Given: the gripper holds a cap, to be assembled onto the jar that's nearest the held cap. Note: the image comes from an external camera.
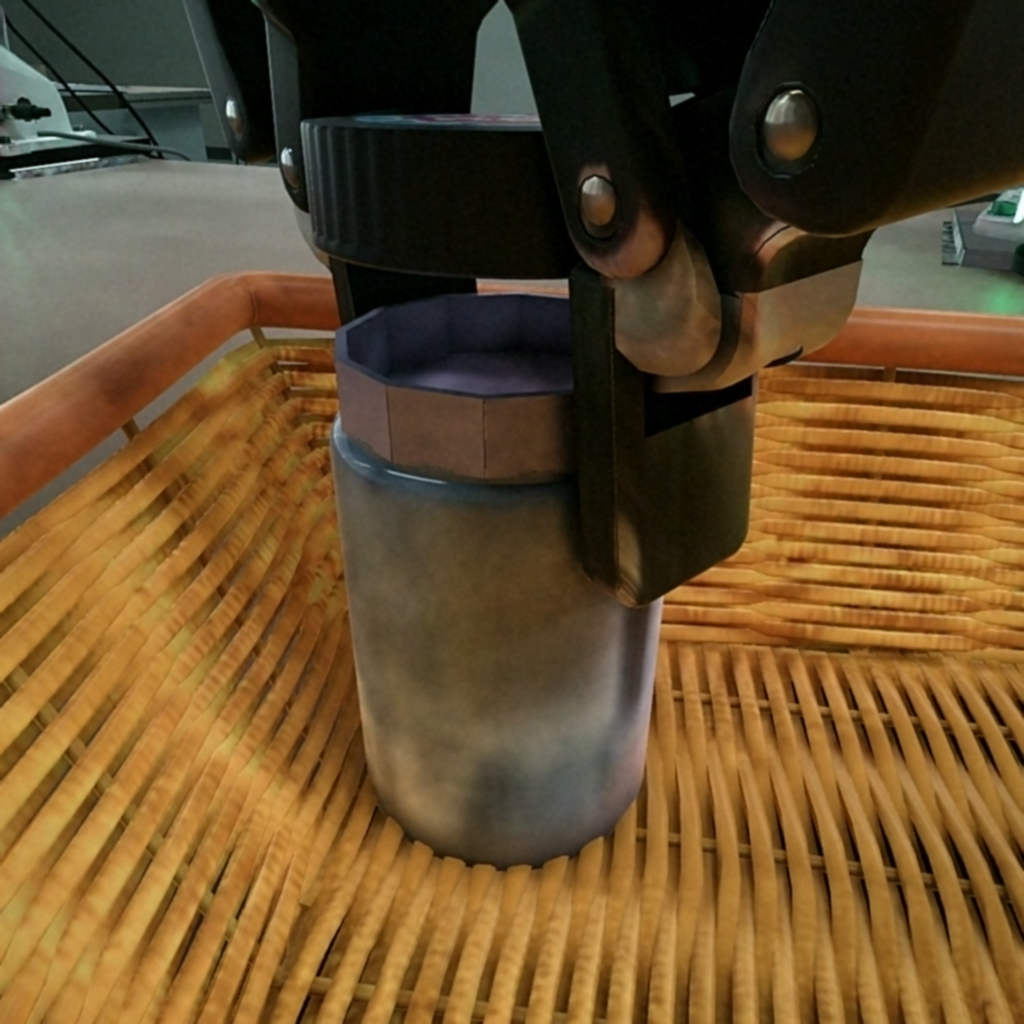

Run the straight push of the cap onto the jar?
No. Swing the cap's top 2.1° nearer to the camera, pivoting on its bottom. Shift the cap 2 mm to the left and 1 mm nearer to the camera. Then guide it straight on.

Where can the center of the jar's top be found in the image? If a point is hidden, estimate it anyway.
(504, 334)

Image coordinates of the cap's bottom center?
(522, 238)

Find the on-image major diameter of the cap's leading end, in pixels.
420 px

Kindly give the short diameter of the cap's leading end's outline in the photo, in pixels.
71 px

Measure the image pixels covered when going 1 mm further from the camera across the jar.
2.3

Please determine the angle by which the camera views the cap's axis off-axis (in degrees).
81.0°

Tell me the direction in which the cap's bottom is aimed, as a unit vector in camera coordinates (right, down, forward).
[0.00, 0.89, 0.46]

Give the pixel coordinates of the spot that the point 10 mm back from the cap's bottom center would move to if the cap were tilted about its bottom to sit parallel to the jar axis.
(523, 152)

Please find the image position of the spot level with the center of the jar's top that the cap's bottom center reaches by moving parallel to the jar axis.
(521, 332)

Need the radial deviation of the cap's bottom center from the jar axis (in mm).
2 mm
